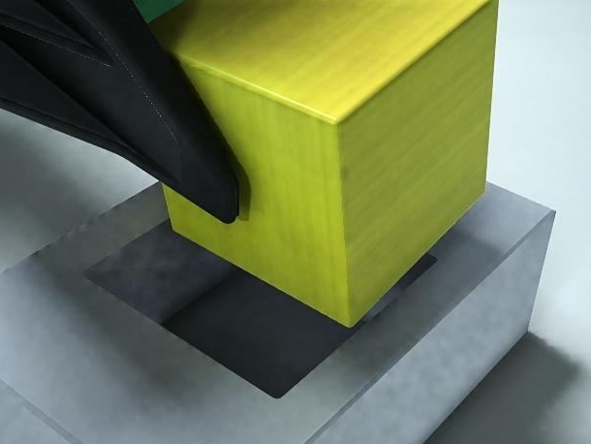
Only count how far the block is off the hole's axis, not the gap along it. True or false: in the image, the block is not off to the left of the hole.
True
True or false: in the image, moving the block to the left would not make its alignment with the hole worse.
True
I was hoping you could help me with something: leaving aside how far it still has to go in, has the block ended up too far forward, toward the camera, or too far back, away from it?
back
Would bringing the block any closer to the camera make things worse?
No
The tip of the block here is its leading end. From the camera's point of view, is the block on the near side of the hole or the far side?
The far side.
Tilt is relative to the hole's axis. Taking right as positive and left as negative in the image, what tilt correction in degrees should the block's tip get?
-6°
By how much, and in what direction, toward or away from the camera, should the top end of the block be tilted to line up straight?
6° away from the camera
